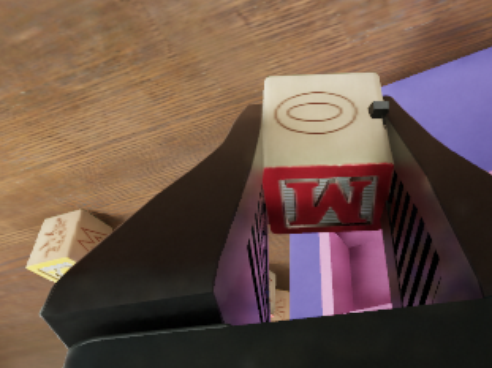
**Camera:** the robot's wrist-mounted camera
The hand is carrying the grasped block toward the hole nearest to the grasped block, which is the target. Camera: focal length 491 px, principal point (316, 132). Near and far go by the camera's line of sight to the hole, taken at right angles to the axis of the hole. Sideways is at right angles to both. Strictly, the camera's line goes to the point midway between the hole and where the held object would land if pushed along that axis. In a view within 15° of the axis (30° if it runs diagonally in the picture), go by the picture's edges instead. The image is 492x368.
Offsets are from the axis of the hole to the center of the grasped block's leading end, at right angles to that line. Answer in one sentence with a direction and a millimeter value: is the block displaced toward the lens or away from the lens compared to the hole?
It is displaced 5.1 mm away from the lens.
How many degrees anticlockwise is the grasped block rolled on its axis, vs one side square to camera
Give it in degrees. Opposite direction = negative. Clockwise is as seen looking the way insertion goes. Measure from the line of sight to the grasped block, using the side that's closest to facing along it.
1.9
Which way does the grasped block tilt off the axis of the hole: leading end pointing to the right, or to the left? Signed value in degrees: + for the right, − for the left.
-21.2
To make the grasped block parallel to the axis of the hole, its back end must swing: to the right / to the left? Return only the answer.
left
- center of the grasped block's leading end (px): (325, 186)
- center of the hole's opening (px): (374, 257)
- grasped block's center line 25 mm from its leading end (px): (324, 128)
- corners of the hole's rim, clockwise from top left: (328, 227), (413, 203), (430, 294), (334, 315)
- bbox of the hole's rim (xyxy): [328, 203, 430, 315]
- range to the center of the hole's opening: 16.8 cm
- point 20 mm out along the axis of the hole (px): (351, 231)
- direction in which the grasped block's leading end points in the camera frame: [0.02, 0.65, 0.76]
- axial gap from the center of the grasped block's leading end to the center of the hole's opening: 37.5 mm
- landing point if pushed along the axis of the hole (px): (373, 241)
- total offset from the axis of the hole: 6.0 mm
